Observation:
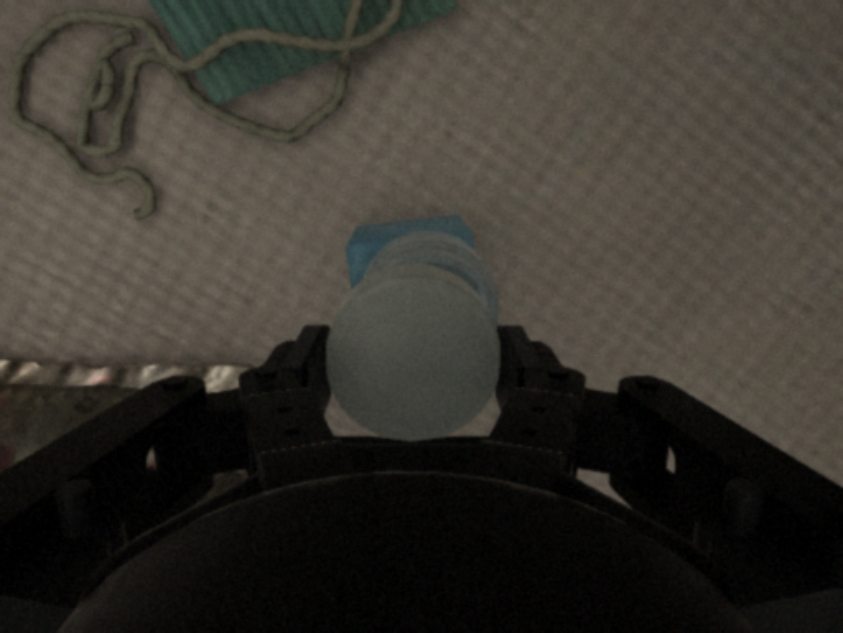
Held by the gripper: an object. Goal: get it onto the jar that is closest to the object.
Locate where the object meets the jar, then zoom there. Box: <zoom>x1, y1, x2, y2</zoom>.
<zoom>280, 150, 570, 440</zoom>
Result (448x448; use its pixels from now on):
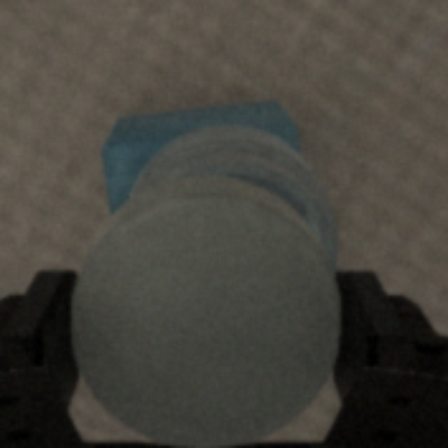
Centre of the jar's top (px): (232,268)
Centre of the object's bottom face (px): (205,296)
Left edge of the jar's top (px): (125,276)
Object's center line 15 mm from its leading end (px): (206,322)
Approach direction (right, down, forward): [-0.02, -0.28, 0.96]
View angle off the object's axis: 19°
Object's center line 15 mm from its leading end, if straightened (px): (206,322)
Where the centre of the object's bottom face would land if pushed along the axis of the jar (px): (205,278)
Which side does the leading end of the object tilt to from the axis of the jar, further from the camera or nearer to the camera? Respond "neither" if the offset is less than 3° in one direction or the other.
neither
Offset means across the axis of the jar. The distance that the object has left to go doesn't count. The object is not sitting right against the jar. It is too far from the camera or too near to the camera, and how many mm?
Too far from the camera, by 1.9 mm.
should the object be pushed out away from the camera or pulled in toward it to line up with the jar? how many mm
pulled in toward the camera, 1.9 mm
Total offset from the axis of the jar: 6.2 mm
